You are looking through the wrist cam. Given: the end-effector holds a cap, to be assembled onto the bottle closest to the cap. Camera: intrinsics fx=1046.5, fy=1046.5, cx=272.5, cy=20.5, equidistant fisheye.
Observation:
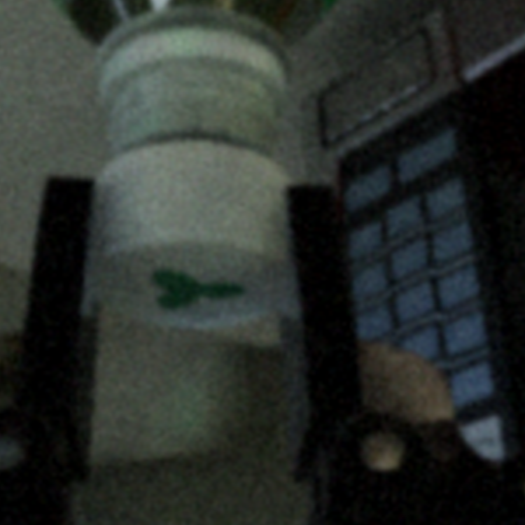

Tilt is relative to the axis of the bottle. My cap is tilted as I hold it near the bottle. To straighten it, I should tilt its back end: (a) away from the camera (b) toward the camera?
a

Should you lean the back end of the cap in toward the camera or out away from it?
away

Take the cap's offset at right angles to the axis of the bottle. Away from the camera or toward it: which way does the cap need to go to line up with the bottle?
away
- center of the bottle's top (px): (194, 170)
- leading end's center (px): (192, 192)
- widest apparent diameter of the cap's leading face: 202 px
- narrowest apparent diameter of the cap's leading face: 102 px
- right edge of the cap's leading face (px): (294, 192)
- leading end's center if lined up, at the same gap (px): (194, 202)
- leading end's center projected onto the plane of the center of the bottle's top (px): (192, 160)
